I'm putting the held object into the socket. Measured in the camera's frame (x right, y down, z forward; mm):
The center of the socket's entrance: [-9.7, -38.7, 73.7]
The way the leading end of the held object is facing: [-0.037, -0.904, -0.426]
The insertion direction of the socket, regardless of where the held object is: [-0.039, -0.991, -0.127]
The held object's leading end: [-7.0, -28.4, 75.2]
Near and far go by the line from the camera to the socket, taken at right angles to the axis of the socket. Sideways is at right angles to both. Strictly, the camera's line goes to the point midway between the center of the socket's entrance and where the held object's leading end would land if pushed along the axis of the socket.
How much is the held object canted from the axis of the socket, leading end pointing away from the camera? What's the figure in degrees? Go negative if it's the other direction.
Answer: -18
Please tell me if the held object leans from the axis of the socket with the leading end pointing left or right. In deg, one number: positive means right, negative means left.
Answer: -2
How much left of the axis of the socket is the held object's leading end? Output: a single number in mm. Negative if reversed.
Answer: -2
